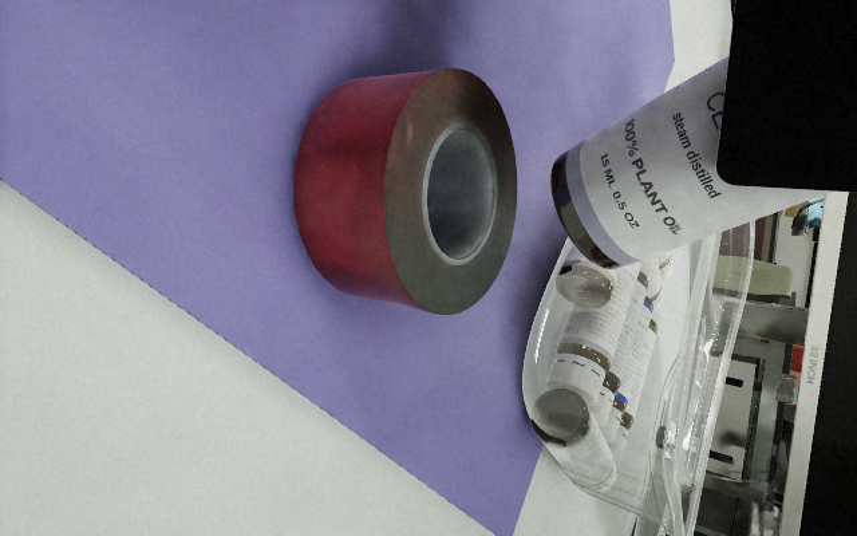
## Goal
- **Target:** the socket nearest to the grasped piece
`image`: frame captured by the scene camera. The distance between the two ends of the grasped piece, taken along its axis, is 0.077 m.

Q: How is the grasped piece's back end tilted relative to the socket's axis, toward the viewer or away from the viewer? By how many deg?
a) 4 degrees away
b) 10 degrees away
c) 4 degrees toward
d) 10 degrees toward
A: d

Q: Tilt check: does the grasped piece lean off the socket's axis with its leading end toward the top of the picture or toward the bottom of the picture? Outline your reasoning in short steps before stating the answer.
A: Leading end at (586, 212)
20 mm back along its center line: (695, 161)
If it were straight, that would be at (708, 218)
The difference has a component of 56.7 px toward the top of the picture
At about 6.37 px/mm, that's 56.7 / 6.37 = 8.9 mm
Its back end leans asin(8.9 / 20) = 26° that way, so its leading end points toward the bottom of the picture
Final answer: down
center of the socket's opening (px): (463, 195)
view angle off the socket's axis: 58 degrees
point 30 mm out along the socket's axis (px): (605, 200)
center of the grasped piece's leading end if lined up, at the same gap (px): (586, 199)
